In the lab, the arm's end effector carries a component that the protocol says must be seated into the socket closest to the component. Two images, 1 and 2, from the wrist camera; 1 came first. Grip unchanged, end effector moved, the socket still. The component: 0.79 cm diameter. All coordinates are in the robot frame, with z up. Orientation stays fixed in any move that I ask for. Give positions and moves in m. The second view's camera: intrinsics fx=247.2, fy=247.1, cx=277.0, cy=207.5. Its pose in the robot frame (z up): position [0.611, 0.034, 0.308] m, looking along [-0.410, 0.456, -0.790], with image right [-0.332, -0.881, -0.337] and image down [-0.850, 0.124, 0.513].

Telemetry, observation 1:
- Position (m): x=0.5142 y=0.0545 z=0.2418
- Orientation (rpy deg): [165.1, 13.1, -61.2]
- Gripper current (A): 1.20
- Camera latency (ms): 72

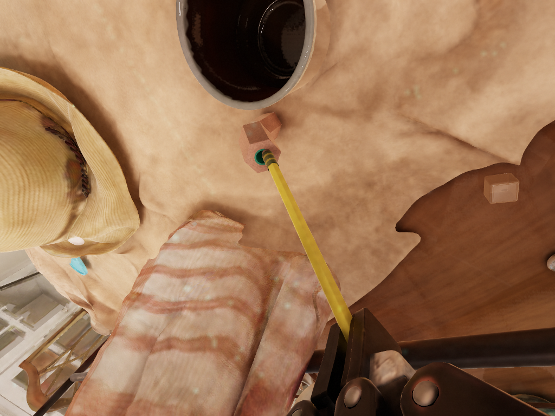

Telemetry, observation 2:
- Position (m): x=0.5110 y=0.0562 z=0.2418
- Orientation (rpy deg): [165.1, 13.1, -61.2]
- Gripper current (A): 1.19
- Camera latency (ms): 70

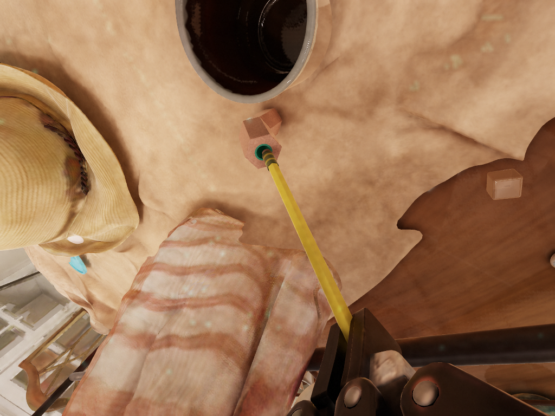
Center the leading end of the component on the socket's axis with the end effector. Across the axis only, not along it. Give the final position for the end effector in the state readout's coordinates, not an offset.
x=0.5107 y=0.0577 z=0.2426
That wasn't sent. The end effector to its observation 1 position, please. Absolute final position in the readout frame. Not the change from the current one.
x=0.5142 y=0.0545 z=0.2418
